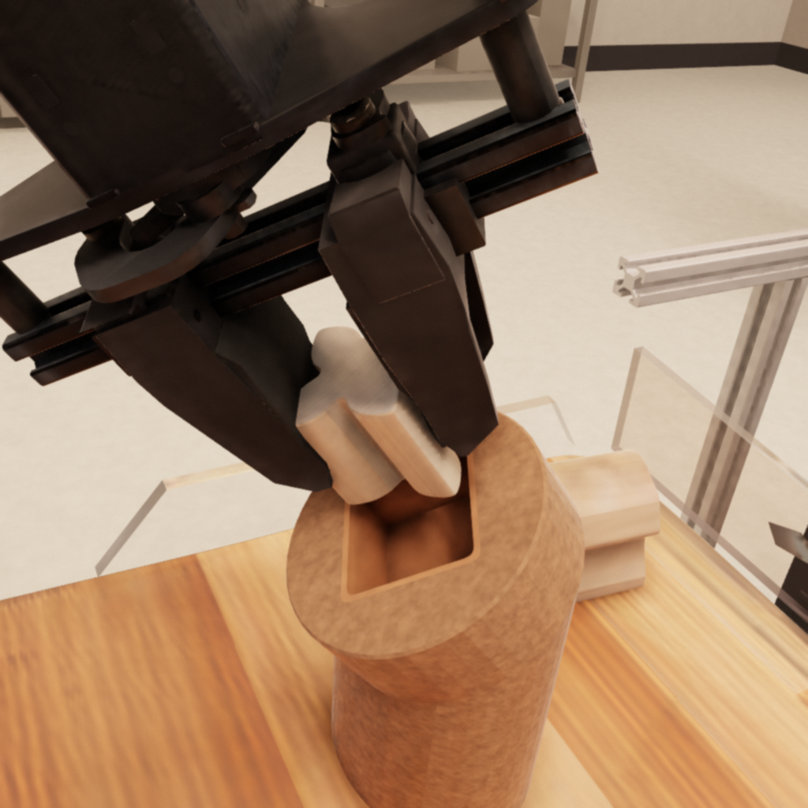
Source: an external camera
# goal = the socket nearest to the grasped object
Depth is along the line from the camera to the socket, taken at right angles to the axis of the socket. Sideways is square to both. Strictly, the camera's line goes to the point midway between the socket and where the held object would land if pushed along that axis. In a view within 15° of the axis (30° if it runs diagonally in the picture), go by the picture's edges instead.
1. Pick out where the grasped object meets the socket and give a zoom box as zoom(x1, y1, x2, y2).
zoom(220, 250, 620, 650)
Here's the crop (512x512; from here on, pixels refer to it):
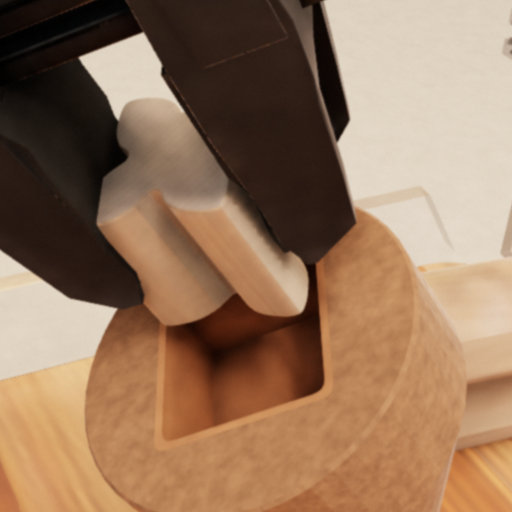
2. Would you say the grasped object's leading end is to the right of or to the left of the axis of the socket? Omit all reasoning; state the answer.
Right
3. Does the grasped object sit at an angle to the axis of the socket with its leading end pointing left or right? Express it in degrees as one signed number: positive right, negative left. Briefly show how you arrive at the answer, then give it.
Leading end at [250, 255]
20 mm back along its center line: [185, 170]
If it were straight, that would be at [182, 171]
The difference has a component of 2.6 px right
At about 7.22 px/mm, that's 2.6 / 7.22 = 0.4 mm
Its tail end leans asin(0.4 / 20) = 1° that way, so its leading end points left
Answer: -1
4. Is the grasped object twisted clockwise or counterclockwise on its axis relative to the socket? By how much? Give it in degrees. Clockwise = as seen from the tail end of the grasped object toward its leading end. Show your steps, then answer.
Across its leading end, its midline runs from [181, 262] to [323, 246]
Matched to the socket, that would run from [178, 281] to [325, 227]
So it's rolled about 17° clockwise
Answer: Clockwise, 17°
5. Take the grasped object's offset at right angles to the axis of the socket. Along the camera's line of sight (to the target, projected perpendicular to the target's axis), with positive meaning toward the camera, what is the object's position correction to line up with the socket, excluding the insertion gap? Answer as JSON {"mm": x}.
{"mm": 11.0}
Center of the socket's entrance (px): [240, 342]
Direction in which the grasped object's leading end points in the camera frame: [0.46, 0.62, 0.63]
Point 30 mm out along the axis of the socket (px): [127, 216]
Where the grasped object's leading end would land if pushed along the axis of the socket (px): [255, 261]
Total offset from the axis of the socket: 14.5 mm
